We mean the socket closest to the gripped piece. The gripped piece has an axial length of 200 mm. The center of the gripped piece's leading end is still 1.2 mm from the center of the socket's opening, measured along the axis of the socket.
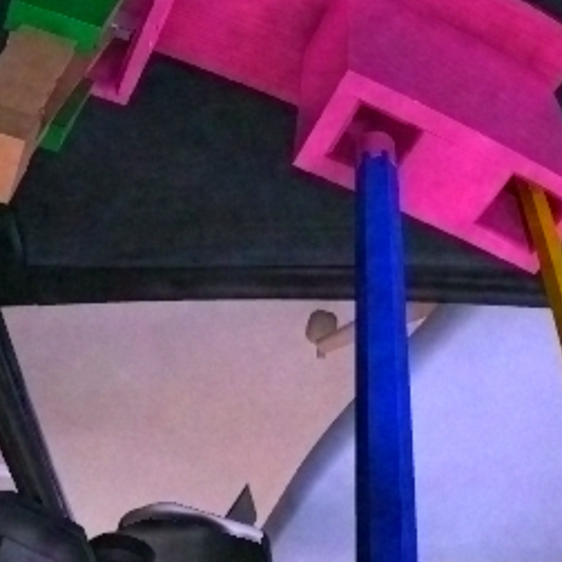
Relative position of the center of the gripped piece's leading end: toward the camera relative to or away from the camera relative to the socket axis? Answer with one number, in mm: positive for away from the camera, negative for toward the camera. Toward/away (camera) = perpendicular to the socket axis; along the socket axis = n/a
-0.1

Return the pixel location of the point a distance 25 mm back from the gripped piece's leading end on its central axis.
(377, 197)

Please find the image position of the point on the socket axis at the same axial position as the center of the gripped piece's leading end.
(374, 144)

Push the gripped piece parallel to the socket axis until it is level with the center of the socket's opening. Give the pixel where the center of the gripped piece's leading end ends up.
(375, 142)

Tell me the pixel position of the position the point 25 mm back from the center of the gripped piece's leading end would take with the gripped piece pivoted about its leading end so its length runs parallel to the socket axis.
(378, 190)

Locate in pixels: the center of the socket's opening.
(374, 142)

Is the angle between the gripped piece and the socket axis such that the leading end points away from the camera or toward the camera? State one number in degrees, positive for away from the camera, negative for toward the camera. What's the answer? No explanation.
-5

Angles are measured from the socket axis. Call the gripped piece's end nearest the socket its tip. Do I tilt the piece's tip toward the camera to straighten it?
No.

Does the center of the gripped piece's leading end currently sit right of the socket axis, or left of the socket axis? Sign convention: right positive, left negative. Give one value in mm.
0.4

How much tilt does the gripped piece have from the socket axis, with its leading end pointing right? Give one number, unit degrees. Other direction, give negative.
1

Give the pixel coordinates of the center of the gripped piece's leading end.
(375, 144)
